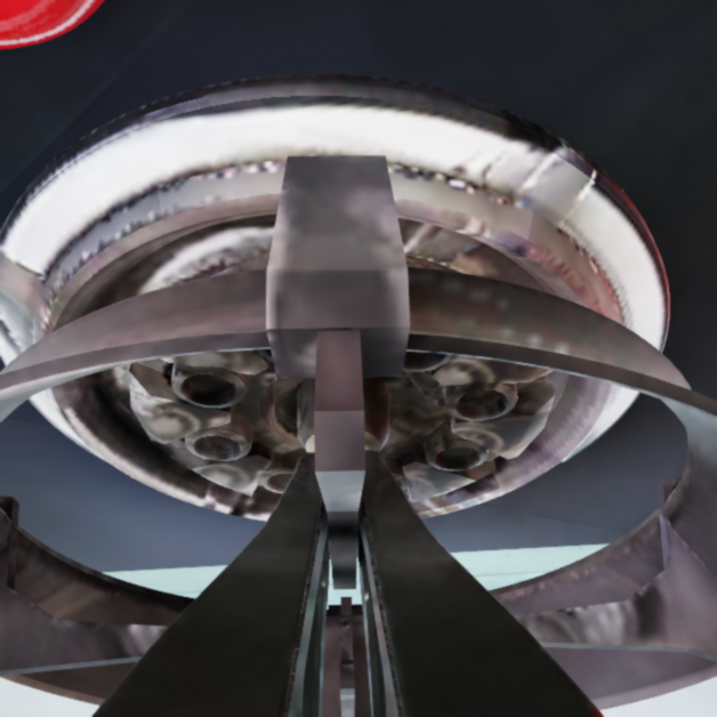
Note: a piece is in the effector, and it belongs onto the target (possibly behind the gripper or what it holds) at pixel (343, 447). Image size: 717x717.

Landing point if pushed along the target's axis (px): (344, 437)

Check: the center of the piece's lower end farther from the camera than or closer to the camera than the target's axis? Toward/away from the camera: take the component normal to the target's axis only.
Closer

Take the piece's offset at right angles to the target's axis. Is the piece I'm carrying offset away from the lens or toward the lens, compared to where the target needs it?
It's offset toward the lens.
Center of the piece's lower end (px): (343, 486)
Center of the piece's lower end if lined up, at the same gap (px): (342, 496)
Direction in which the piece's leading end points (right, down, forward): [-0.04, -0.78, 0.63]
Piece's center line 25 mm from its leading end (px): (345, 563)

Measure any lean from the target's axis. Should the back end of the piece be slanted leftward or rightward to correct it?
It should be slanted leftward.

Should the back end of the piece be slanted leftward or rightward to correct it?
It should be slanted leftward.
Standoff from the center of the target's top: 18.0 mm

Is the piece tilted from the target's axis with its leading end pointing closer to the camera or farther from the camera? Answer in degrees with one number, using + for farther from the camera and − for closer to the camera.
1

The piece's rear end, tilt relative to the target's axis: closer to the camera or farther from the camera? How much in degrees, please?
1° closer
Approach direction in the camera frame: [-0.01, -0.78, 0.62]
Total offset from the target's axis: 7.0 mm
